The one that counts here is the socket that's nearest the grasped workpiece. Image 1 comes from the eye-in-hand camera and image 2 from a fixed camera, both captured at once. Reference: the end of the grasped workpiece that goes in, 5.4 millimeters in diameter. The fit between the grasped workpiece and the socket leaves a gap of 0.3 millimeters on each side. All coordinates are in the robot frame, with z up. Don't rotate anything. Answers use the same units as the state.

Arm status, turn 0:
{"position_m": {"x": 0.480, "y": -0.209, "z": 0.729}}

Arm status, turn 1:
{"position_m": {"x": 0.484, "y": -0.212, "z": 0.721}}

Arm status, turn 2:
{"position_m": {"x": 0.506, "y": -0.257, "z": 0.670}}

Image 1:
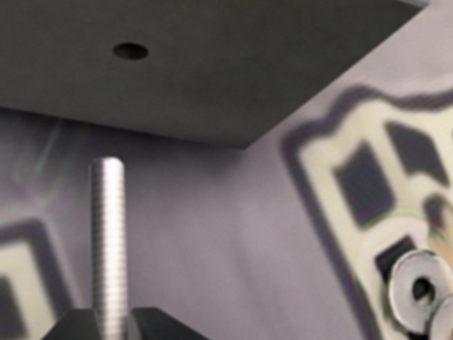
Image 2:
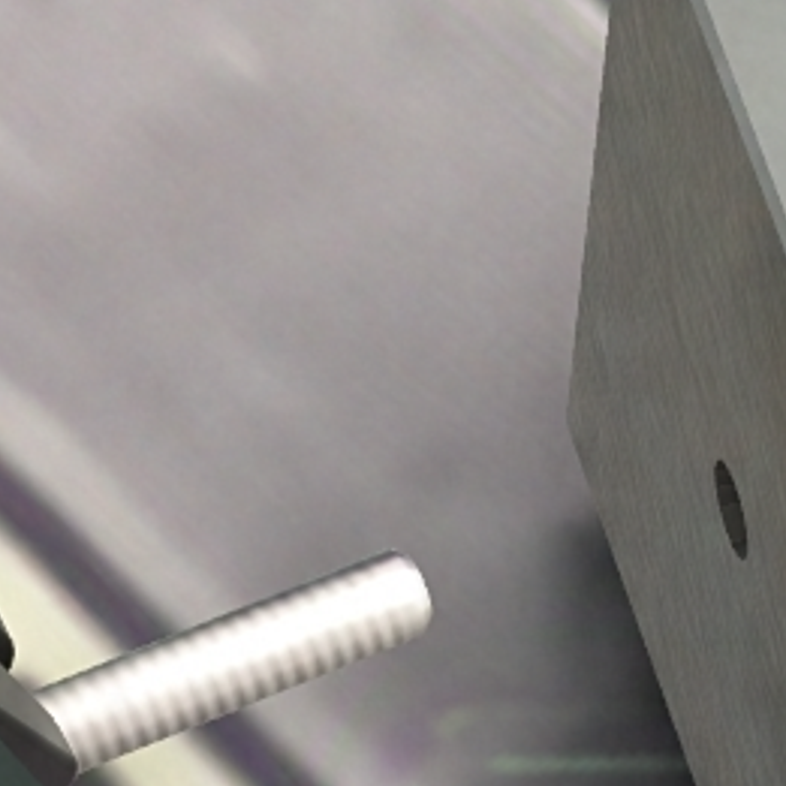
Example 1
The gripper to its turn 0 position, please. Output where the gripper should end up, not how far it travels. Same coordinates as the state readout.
{"x": 0.480, "y": -0.209, "z": 0.729}
